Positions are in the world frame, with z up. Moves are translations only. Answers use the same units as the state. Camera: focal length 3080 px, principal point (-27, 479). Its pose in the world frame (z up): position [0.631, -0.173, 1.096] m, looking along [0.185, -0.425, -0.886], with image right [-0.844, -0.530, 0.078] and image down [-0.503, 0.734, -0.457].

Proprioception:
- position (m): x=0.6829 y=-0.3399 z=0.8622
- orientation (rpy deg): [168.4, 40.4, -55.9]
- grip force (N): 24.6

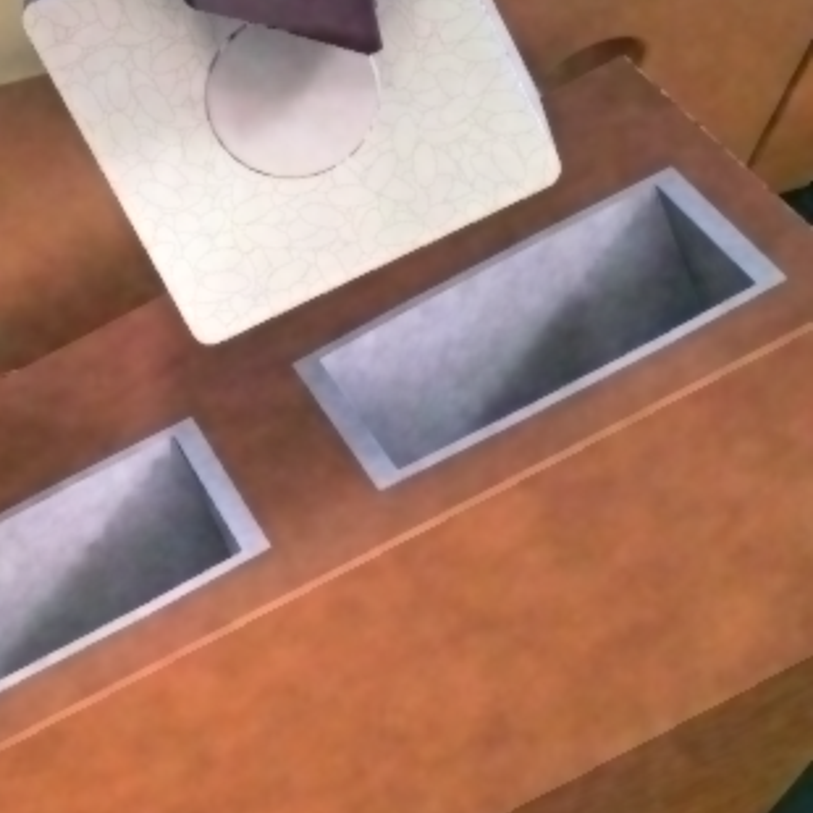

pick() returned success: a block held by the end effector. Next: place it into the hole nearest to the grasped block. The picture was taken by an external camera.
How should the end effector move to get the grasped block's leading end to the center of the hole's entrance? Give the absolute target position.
x=0.6674 y=-0.3561 z=0.8363

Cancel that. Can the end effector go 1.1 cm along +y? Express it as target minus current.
x=0.0000 y=0.0110 z=0.0000
